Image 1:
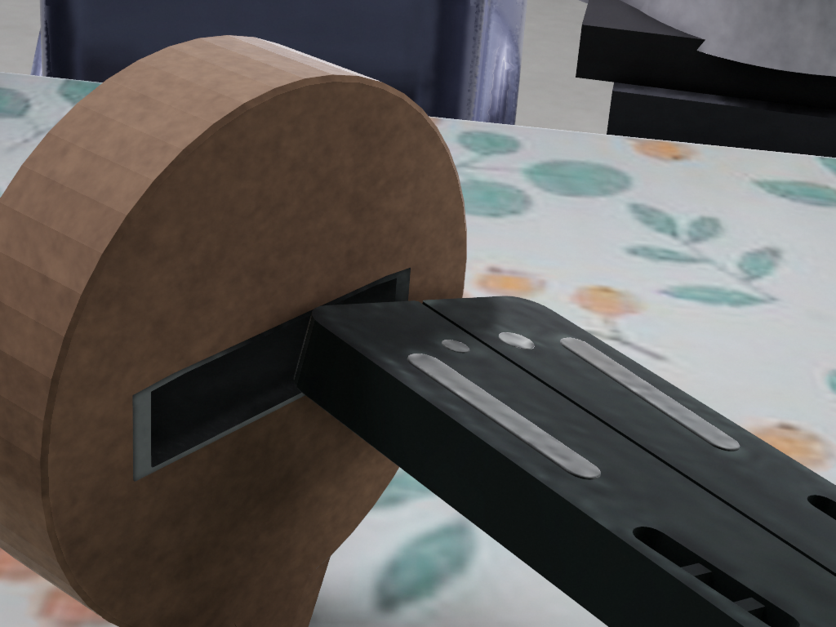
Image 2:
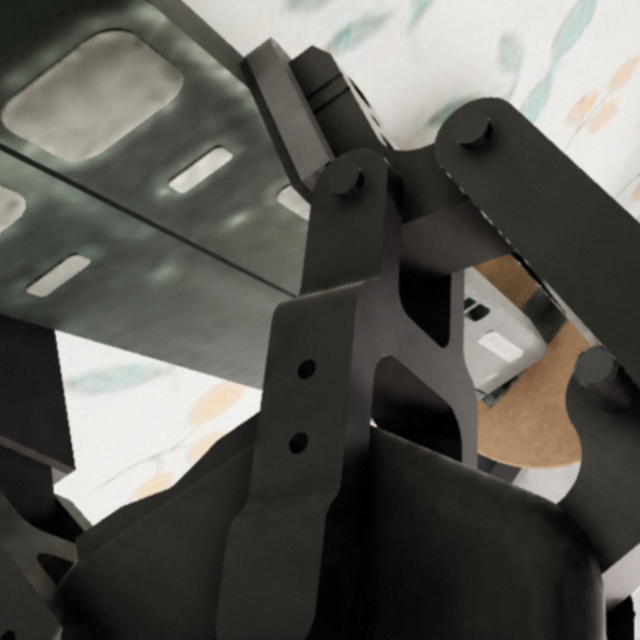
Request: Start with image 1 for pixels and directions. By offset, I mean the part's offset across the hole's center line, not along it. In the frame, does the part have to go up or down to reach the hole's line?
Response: It has to go down in the frame.
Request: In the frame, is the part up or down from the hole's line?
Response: It's up from the line in the frame.
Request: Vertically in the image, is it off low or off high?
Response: High
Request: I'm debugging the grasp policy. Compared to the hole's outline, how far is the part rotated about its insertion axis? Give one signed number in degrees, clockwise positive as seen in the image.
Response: 13°
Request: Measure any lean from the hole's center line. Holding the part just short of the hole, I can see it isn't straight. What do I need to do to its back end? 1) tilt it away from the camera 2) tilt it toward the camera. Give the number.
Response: 1
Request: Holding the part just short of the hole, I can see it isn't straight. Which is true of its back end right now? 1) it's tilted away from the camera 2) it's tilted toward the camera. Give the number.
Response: 2
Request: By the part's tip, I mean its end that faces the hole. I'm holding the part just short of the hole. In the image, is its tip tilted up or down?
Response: Up
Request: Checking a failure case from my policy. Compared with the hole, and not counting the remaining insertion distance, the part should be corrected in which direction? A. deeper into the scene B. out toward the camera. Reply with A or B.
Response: B
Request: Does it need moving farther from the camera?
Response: No.
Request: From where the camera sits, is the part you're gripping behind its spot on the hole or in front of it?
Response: Behind
